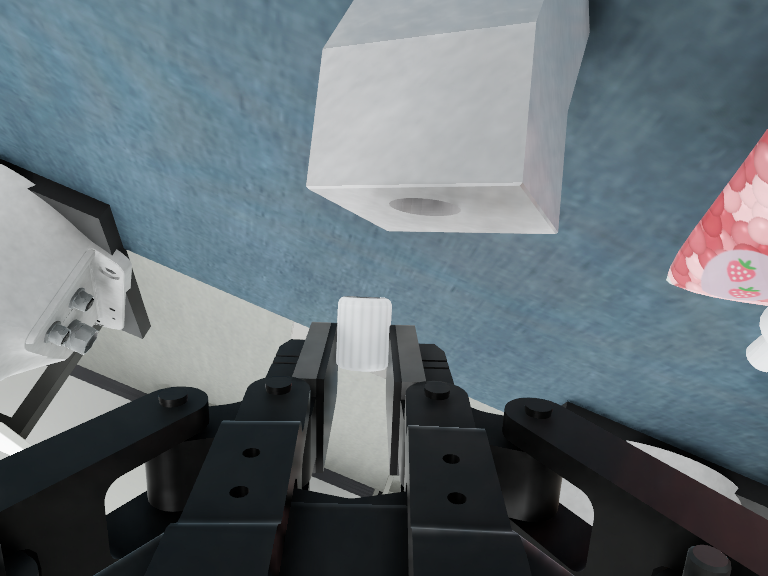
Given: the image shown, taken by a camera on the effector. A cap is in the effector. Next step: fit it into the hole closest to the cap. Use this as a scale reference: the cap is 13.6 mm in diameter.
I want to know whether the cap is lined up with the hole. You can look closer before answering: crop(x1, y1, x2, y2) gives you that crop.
crop(270, 100, 580, 410)
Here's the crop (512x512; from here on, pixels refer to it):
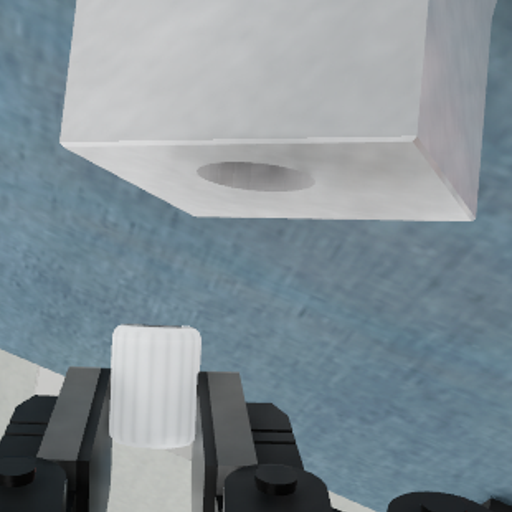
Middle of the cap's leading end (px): [157, 325]
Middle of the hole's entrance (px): [255, 177]
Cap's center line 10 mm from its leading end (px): [154, 389]
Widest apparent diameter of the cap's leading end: 87 px
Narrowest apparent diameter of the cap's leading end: 2 px
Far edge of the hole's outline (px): [251, 190]
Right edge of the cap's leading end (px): [201, 327]
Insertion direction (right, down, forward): [0.11, -0.99, 0.10]
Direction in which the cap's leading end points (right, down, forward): [0.04, -1.00, -0.01]
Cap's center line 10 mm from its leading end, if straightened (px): [150, 389]
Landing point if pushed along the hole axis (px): [174, 173]
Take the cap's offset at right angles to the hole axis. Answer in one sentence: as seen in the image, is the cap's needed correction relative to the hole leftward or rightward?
Its needed correction is rightward.
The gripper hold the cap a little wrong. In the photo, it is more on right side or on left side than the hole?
Left side
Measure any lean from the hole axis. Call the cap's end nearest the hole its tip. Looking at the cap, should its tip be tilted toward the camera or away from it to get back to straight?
away
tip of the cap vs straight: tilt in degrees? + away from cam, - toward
-6°
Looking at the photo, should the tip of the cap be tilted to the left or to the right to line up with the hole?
To the right.
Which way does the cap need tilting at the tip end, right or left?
Right
